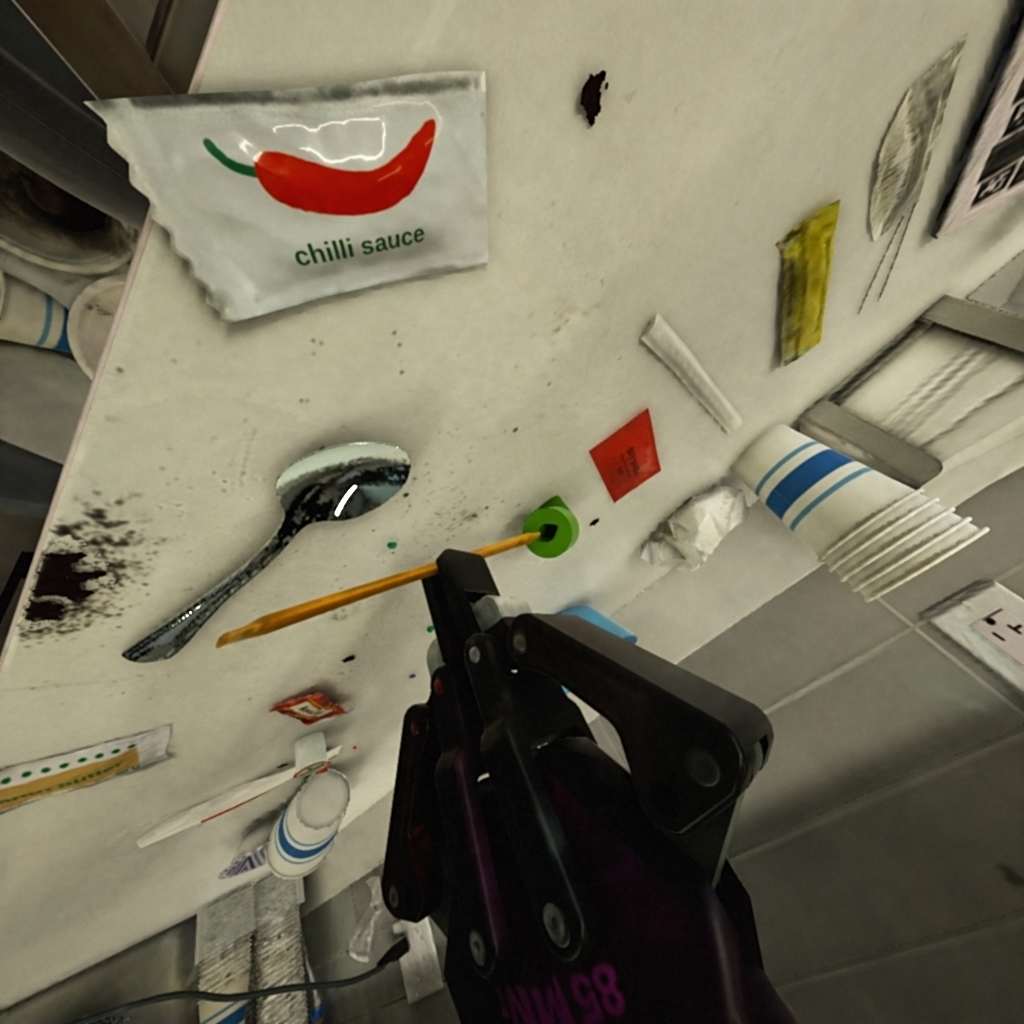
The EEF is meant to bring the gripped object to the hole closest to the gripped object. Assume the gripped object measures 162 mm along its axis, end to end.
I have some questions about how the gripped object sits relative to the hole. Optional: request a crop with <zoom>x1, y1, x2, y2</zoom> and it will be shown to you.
<zoom>480, 480, 580, 580</zoom>
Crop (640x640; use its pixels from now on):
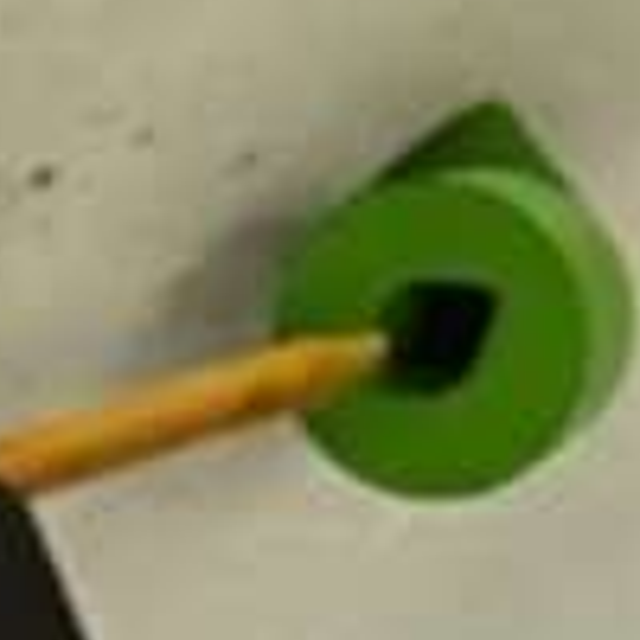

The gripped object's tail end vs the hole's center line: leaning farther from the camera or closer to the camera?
Farther

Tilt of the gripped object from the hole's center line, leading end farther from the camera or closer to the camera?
Closer

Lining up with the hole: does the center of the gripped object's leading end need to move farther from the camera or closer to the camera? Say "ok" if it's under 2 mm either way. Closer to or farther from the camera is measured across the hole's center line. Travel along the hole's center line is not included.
Closer

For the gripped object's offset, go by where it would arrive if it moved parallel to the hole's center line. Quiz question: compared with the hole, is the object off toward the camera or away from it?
Away from it
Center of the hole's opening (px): (426, 339)
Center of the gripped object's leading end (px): (349, 359)
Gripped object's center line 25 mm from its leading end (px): (227, 399)
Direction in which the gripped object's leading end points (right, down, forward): [0.48, -0.08, 0.87]
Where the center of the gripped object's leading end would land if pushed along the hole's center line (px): (379, 349)
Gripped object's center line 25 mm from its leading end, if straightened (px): (269, 387)
